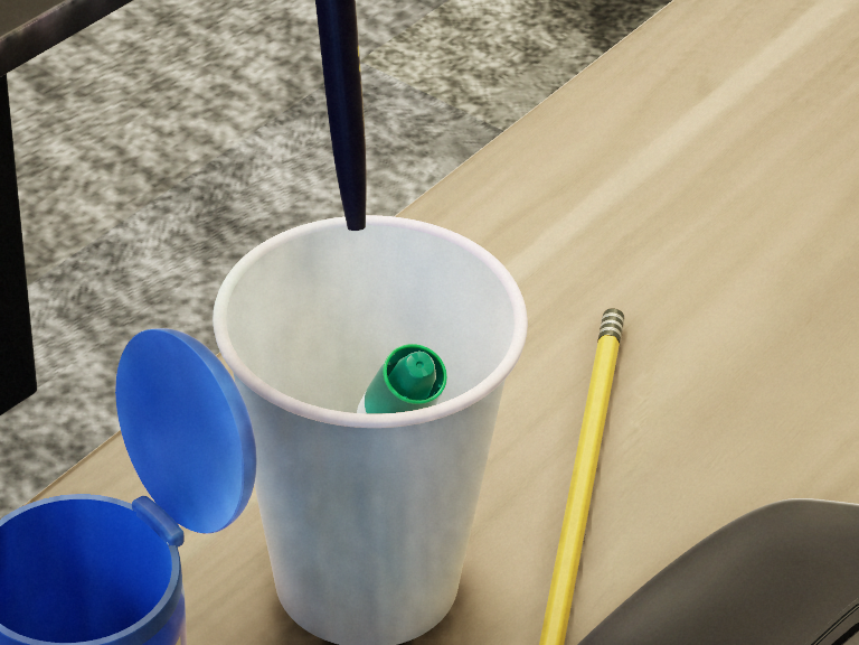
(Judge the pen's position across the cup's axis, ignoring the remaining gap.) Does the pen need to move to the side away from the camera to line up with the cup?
No
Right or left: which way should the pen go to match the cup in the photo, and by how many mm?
Right, 4.8 mm
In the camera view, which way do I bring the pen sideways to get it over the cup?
To the right
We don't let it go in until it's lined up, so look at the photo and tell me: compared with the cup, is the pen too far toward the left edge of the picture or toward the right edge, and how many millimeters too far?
Toward the left edge, 4.8 mm
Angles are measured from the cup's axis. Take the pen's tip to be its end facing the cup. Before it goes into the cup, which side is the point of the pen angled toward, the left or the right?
It's angled toward the right.
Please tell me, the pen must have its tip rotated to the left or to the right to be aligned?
To the left.
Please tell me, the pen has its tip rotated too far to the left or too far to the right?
Too far to the right.
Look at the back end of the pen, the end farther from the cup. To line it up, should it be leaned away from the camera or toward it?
Toward it
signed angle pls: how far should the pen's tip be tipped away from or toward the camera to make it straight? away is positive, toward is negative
+15°
